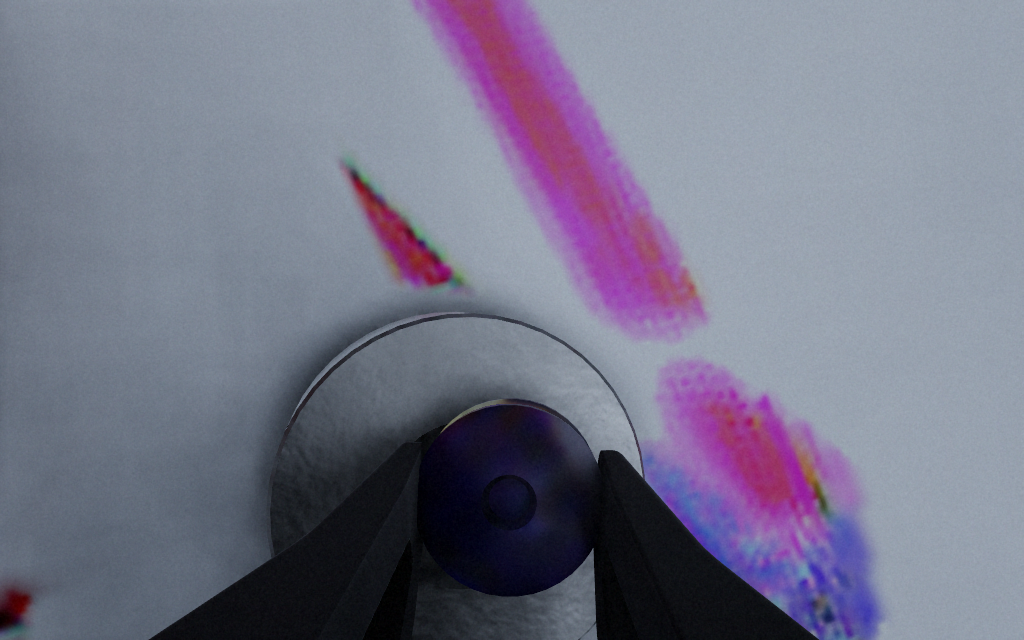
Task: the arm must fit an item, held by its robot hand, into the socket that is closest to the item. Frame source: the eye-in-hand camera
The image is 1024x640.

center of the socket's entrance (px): [467, 505]
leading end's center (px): [510, 484]
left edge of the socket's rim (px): [381, 510]
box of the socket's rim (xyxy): [381, 421, 548, 589]
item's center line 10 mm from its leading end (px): [509, 500]
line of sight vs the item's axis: 13°
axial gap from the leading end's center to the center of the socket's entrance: 0.8 cm
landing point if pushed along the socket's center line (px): [500, 473]
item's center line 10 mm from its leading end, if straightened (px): [525, 501]
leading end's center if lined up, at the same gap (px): [475, 518]
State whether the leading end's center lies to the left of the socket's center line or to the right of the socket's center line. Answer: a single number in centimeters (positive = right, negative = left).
0.6
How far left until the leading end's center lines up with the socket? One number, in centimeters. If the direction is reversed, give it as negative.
0.6
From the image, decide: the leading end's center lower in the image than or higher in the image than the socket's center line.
higher
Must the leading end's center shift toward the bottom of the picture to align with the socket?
yes
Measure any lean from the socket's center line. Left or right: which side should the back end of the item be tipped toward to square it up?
Right
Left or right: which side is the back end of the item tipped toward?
Left
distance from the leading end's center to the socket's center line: 0.8 cm
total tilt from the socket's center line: 14°
